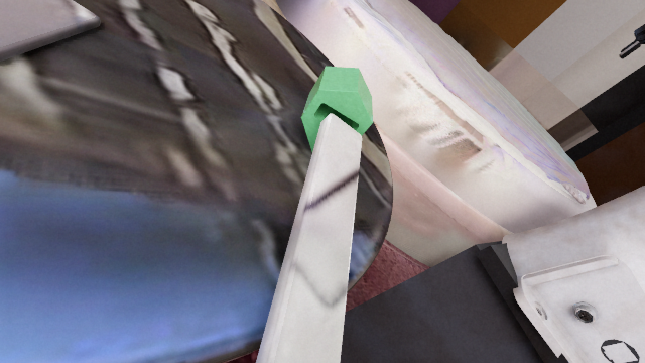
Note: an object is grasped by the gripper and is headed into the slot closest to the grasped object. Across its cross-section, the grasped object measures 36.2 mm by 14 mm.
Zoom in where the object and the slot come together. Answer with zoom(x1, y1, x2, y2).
zoom(240, 40, 460, 260)
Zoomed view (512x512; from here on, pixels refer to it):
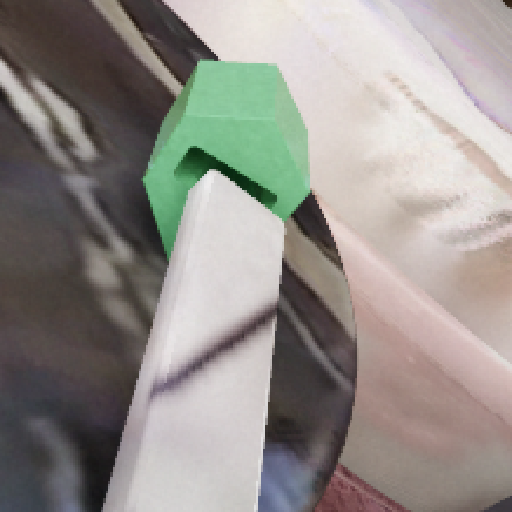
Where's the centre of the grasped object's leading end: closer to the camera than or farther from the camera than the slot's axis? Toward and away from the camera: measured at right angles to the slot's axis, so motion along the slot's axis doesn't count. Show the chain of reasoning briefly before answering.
Leading end at (238, 204), slot at (225, 186)
Gap along the axis ≈ 4.5 mm
Pushed straight in, it lands at (239, 198)
Its miss has a component of 9.7 px farther from the camera
Scale that way ≈ 2.43 px/mm
Offset = 9.7 / 2.43 = 4.0 mm
Final answer: farther
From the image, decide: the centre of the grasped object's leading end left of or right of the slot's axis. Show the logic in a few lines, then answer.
Leading end at (238, 204), slot at (225, 186)
Gap along the axis ≈ 4.5 mm
Pushed straight in, it lands at (239, 198)
Its miss has a component of 15.0 px right
Scale that way ≈ 2.75 px/mm
Offset = 15.0 / 2.75 = 5.5 mm
Final answer: right
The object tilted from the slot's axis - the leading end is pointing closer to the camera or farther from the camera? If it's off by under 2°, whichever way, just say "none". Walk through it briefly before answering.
Leading end at (238, 204)
50 mm back along its center line: (220, 301)
If it were straight, that would be at (228, 289)
The difference has a component of 13.5 px farther from the camera
At about 2.54 px/mm, that's 13.5 / 2.54 = 5.3 mm
Its rear end leans asin(5.3 / 50) = 6° that way, so its leading end points closer to the camera
Final answer: closer
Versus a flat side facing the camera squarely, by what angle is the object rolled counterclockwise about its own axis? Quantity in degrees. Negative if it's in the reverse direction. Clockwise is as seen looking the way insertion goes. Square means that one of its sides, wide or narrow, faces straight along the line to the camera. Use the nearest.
-32
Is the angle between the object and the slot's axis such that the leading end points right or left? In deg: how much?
2° right
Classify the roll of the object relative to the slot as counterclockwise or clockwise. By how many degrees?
8° clockwise
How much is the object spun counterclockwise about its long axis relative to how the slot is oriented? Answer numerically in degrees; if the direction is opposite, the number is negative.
-8
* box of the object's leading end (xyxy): [193, 167, 283, 238]
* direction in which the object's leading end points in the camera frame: [0.16, -0.73, 0.67]
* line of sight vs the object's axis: 37°
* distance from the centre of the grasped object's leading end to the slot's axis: 6.8 mm
